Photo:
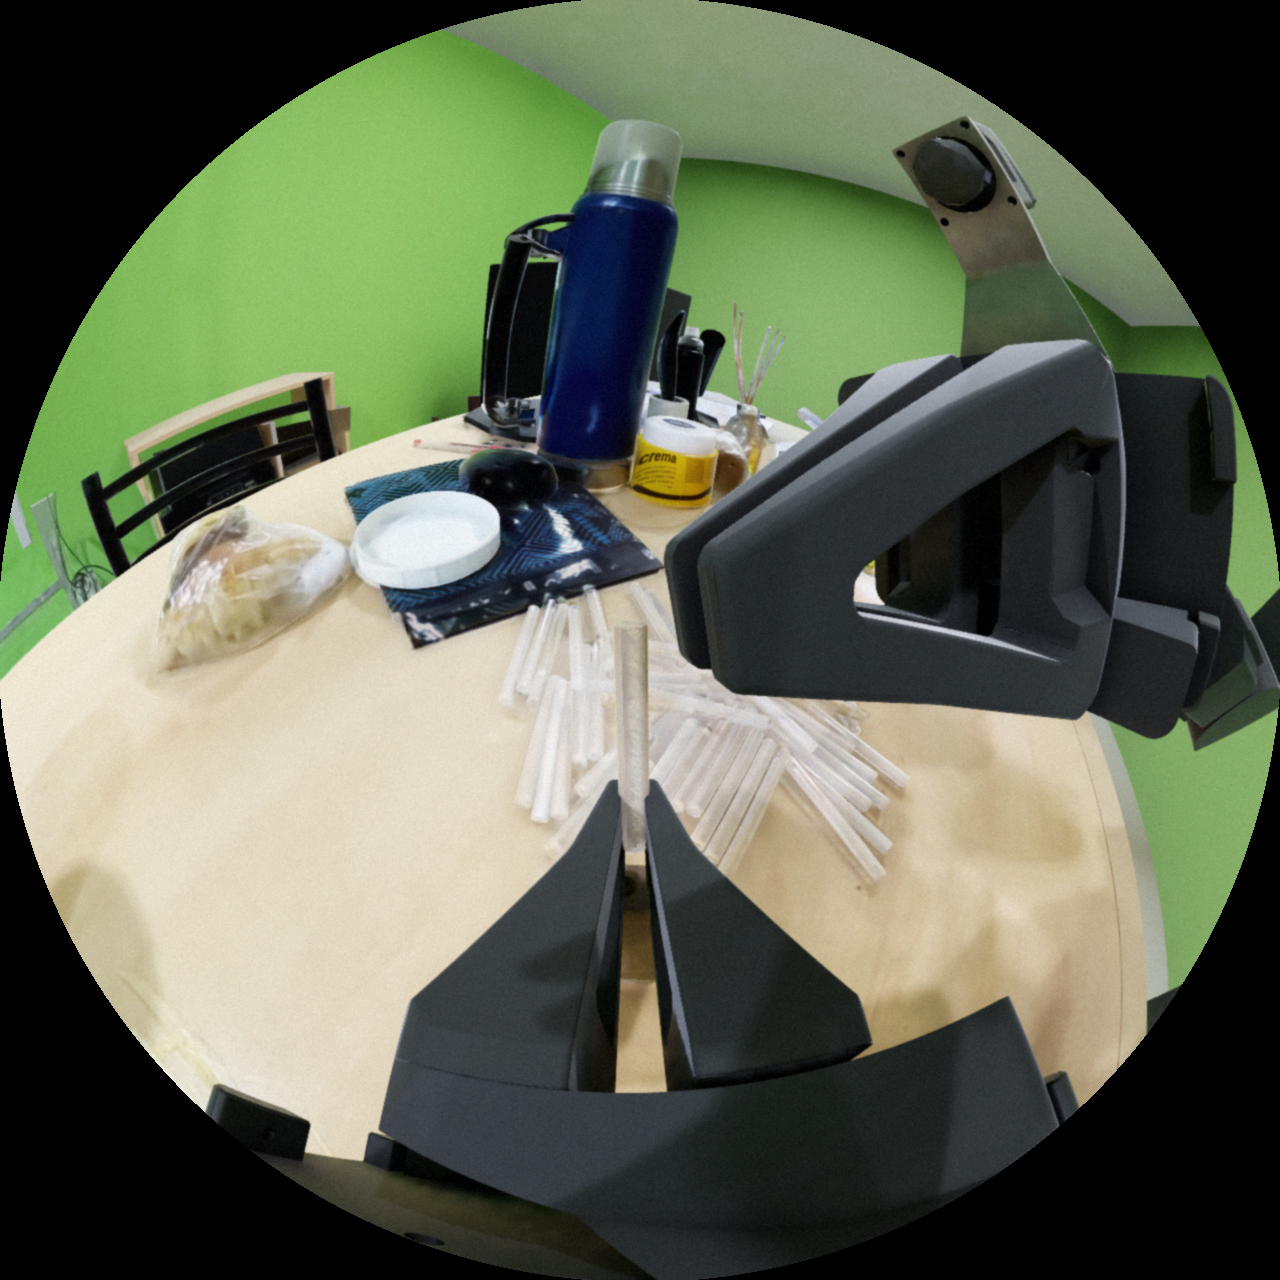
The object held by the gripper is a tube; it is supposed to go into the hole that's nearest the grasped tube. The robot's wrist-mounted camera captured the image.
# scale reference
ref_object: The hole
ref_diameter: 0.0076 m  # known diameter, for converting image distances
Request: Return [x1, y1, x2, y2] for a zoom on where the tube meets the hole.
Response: [550, 720, 750, 920]
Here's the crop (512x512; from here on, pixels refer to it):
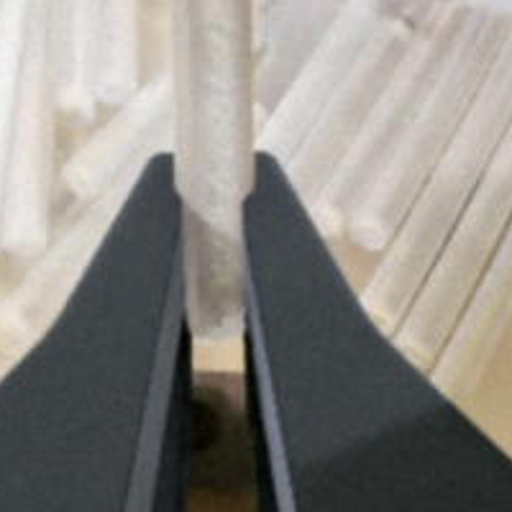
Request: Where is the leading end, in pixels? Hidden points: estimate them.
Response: (218, 319)
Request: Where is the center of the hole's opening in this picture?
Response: (186, 426)
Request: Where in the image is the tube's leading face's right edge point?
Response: (255, 318)
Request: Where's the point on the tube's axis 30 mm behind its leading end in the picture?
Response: (211, 35)
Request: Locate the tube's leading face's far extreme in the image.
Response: (218, 297)
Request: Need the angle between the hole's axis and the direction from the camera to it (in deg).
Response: 41 degrees
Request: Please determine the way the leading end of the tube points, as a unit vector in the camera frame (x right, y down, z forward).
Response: [0.02, 0.97, 0.23]
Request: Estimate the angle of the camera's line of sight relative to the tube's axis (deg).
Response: 50 degrees
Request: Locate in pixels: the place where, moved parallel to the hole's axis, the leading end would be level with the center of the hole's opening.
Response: (217, 423)
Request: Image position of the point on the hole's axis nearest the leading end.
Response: (184, 322)
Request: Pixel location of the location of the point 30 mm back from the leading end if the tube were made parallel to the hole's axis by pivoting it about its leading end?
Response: (220, 47)
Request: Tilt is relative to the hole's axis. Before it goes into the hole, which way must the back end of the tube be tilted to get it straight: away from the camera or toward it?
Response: The back end must be tilted 4° toward the camera.
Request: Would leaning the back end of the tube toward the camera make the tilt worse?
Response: No
